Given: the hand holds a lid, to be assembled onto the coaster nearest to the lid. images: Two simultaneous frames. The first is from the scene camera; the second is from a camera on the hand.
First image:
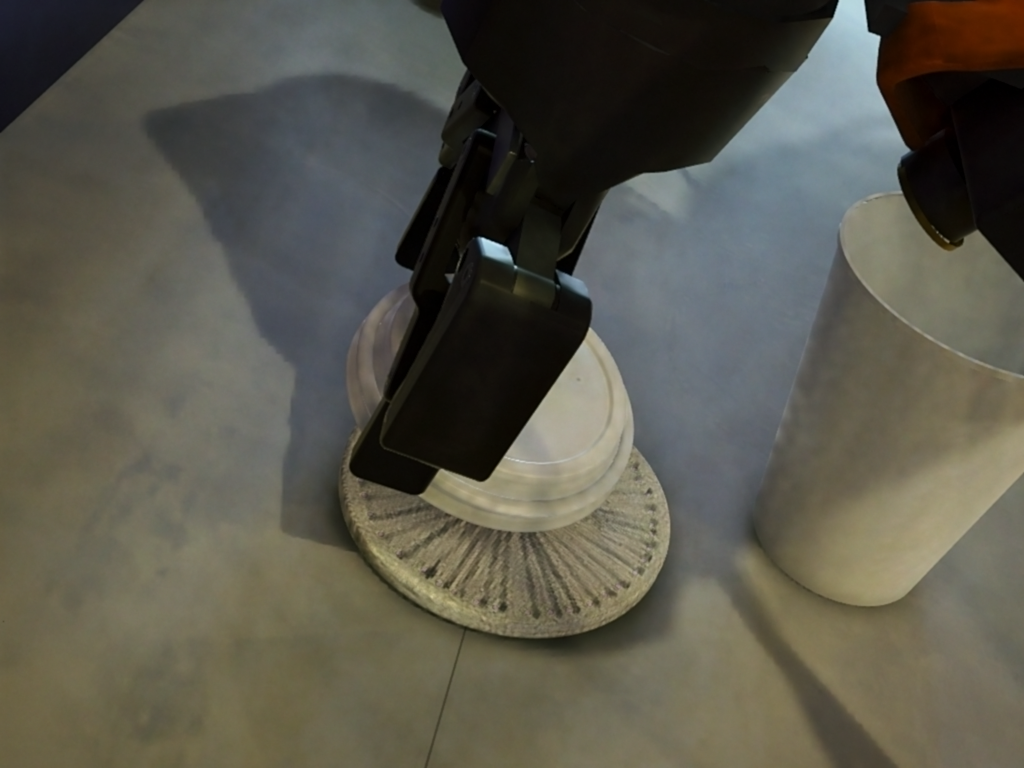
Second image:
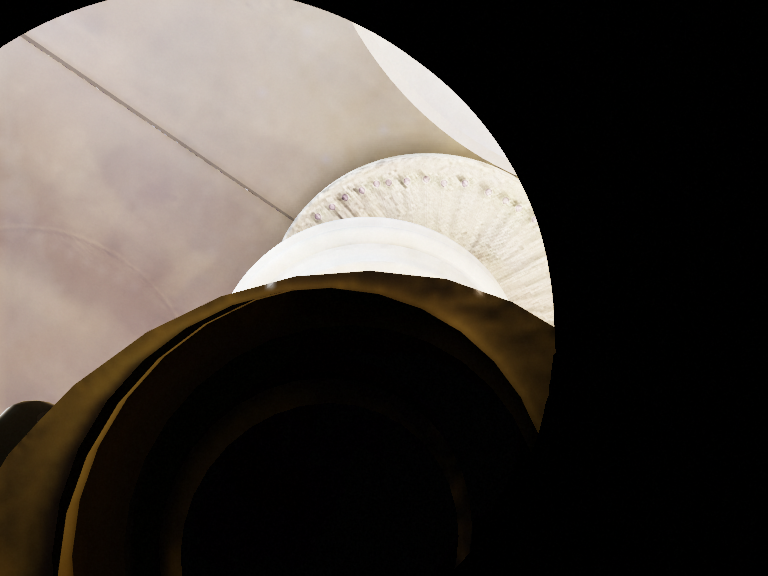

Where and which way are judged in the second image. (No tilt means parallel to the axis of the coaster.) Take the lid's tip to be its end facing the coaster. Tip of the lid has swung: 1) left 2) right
1

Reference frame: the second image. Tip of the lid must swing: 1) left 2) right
2

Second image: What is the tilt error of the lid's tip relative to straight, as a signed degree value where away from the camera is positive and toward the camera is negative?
+8°

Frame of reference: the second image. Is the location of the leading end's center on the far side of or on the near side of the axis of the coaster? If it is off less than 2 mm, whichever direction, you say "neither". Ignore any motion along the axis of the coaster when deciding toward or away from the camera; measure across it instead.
Far side

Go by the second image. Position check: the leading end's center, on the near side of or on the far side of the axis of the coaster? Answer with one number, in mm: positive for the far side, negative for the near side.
9.4
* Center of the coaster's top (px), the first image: (509, 487)
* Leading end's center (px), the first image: (489, 403)
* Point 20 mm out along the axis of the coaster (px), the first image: (525, 441)
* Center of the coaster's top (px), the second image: (425, 320)
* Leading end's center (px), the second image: (369, 371)
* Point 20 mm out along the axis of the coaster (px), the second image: (420, 349)
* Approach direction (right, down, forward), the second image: [0.14, -0.37, 0.92]
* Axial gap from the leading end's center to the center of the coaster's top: 23.0 mm
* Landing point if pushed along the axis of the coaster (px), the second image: (380, 336)
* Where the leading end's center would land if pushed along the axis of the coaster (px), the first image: (473, 456)
